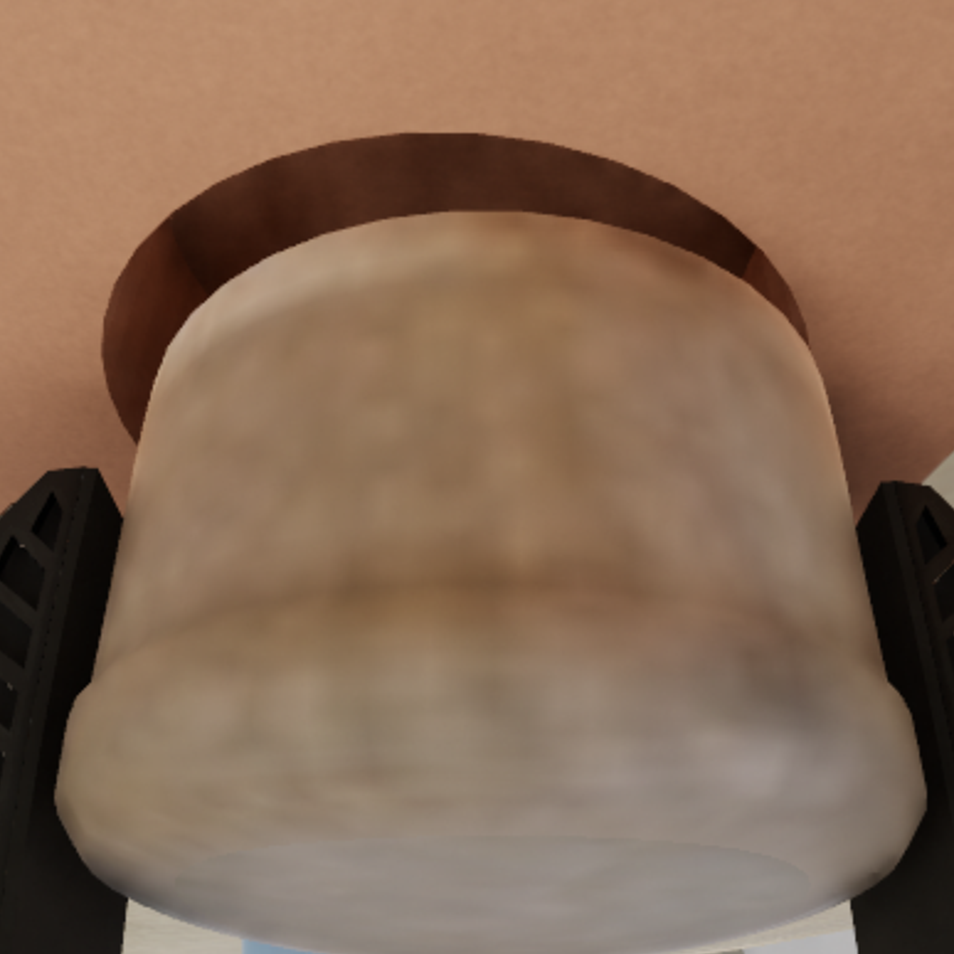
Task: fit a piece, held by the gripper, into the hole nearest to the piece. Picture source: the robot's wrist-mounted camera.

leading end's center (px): (489, 456)
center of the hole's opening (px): (454, 414)
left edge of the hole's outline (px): (110, 398)
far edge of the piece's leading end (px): (482, 612)
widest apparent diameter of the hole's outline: 709 px
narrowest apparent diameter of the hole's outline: 446 px
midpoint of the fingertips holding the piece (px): (489, 505)
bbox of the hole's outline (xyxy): [103, 135, 809, 582]
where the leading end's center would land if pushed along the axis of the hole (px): (489, 438)

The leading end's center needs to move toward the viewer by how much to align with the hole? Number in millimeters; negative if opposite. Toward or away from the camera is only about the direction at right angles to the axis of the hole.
3.7

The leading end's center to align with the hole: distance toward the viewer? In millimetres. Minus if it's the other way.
3.7

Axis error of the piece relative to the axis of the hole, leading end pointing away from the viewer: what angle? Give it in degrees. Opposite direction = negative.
1

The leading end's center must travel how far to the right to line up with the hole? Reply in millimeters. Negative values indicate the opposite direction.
-3.4

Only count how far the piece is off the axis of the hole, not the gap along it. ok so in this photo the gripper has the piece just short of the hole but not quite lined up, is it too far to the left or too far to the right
too far to the right
